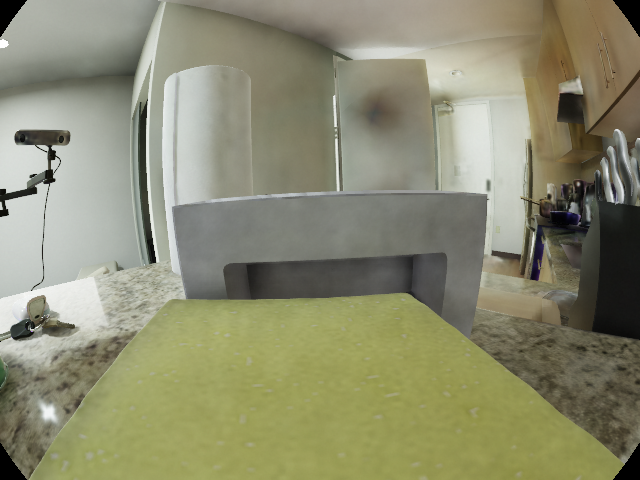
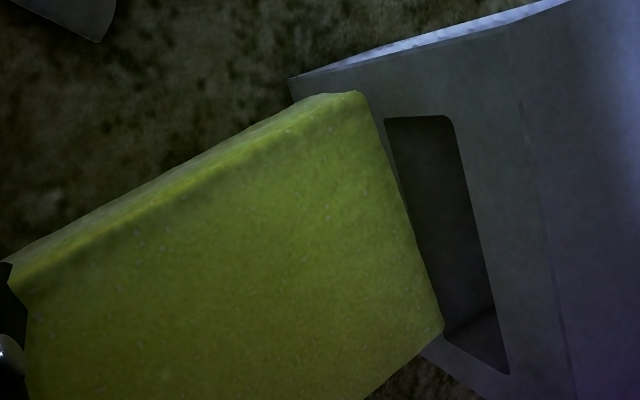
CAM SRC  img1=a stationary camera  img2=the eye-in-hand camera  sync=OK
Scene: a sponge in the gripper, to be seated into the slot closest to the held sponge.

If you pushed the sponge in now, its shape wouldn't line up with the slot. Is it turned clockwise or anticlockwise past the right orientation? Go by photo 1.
It's turned clockwise past it.

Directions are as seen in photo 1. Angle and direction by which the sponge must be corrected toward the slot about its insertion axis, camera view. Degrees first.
3° counterclockwise

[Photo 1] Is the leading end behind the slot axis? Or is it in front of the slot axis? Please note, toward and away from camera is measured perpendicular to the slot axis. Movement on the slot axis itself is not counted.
behind

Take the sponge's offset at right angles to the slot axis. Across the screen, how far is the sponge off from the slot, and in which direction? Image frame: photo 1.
16.1 mm to the left

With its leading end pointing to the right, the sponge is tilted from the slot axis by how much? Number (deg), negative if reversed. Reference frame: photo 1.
-7

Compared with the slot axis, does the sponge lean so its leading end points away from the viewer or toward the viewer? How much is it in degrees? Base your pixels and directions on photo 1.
away, 1°

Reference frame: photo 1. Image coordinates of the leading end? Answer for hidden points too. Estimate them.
(290, 331)

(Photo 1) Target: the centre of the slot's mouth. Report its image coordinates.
(341, 298)

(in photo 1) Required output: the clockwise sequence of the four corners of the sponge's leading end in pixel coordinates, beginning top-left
(168, 296), (406, 288), (397, 350), (182, 361)

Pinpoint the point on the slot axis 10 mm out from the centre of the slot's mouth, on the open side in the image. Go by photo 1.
(346, 313)

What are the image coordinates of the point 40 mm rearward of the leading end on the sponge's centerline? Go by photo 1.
(310, 452)

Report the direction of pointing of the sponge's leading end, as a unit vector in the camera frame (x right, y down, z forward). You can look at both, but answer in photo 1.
[-0.17, -0.17, 0.97]

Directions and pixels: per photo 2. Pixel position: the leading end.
(386, 211)

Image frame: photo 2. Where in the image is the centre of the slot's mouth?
(447, 247)

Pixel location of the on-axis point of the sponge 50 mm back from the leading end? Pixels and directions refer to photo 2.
(218, 328)

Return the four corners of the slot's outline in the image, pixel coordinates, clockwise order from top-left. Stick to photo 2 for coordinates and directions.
(382, 117), (450, 114), (513, 380), (444, 339)

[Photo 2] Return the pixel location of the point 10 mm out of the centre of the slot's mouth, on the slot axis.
(418, 263)

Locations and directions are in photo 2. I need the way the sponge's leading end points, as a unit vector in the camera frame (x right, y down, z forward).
[0.79, -0.51, 0.34]

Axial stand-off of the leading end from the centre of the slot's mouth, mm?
12.9 mm

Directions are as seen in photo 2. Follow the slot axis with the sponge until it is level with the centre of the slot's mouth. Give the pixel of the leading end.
(424, 192)

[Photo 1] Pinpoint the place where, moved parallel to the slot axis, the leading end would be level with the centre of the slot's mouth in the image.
(292, 310)

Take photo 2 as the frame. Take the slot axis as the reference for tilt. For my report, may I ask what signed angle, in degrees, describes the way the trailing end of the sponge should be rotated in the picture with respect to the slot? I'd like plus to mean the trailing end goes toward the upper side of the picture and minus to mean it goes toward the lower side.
+7°

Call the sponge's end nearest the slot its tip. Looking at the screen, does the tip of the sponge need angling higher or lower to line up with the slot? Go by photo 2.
Lower
